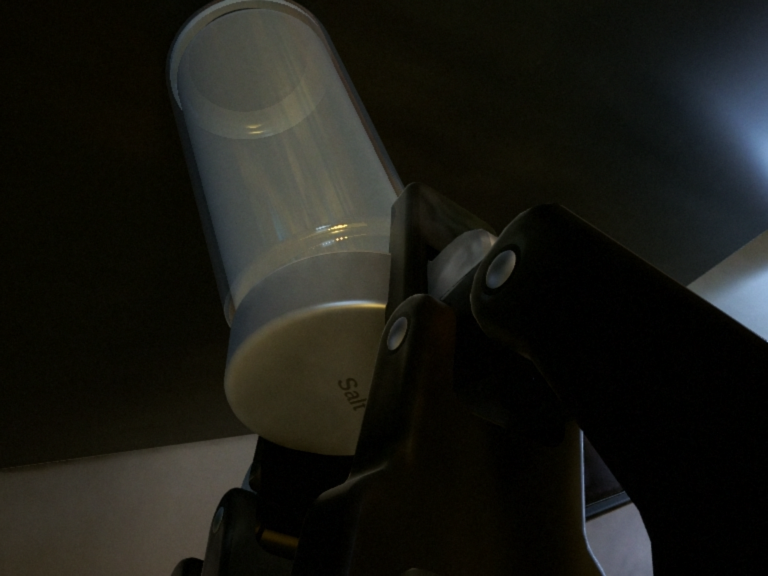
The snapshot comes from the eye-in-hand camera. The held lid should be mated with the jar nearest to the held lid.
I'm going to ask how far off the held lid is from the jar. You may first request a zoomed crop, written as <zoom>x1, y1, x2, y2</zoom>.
<zoom>200, 80, 600, 480</zoom>
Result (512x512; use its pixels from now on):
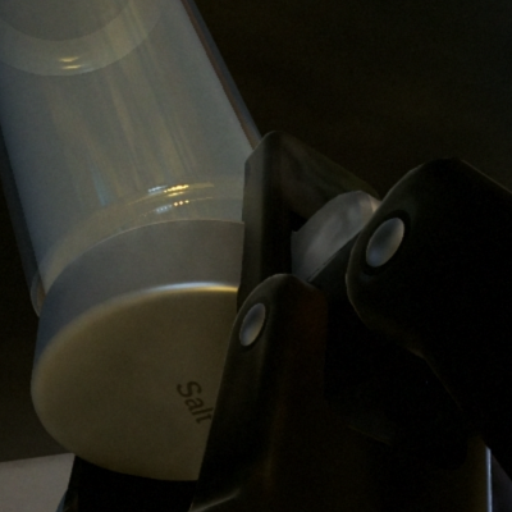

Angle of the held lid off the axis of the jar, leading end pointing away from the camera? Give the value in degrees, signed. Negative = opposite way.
17

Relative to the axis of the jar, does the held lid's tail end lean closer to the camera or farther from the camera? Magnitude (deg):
closer, 17°

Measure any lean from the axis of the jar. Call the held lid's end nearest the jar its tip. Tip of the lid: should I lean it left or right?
Left.

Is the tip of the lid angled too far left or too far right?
Too far right

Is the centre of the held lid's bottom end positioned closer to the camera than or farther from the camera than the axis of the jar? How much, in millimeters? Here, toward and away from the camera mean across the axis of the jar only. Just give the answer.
0 mm

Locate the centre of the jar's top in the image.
[175, 280]

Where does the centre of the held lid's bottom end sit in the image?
[192, 328]

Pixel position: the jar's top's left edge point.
[46, 328]

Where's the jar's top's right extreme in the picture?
[301, 234]

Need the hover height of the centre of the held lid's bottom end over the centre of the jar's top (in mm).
9 mm

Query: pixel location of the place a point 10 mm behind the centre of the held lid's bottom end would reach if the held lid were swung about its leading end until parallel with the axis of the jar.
[214, 387]

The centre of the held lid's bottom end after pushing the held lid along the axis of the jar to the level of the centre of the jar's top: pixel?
[174, 279]

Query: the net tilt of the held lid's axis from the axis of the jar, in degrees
21°
